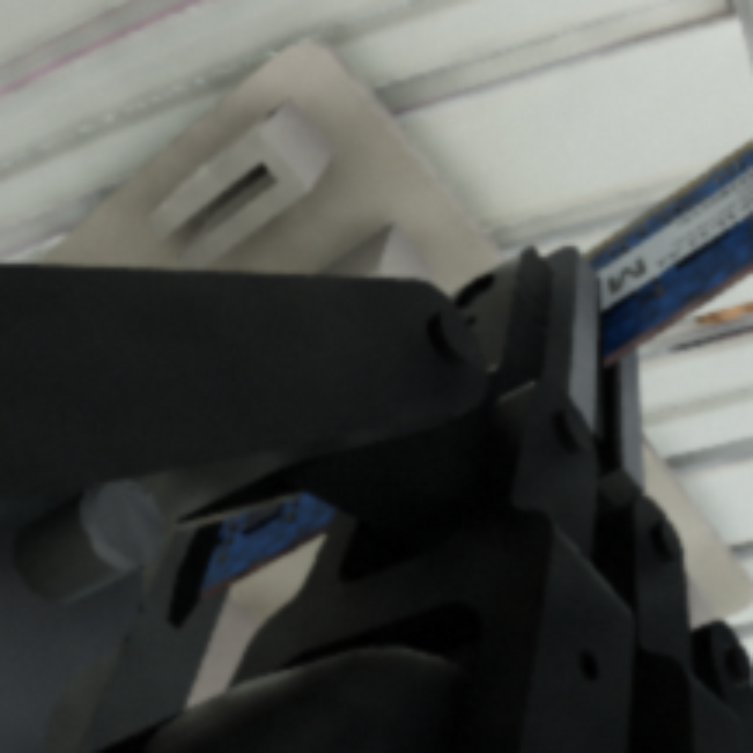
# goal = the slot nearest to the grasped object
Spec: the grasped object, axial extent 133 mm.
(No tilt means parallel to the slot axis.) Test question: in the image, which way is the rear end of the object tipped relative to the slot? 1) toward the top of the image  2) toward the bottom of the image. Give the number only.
1

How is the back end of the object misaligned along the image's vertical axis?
Tilted up

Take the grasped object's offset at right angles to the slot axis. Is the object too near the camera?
Yes

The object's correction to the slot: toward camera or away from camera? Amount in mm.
Away from camera, 12.8 mm.

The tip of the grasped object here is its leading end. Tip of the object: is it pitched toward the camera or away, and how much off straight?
Toward, 3°
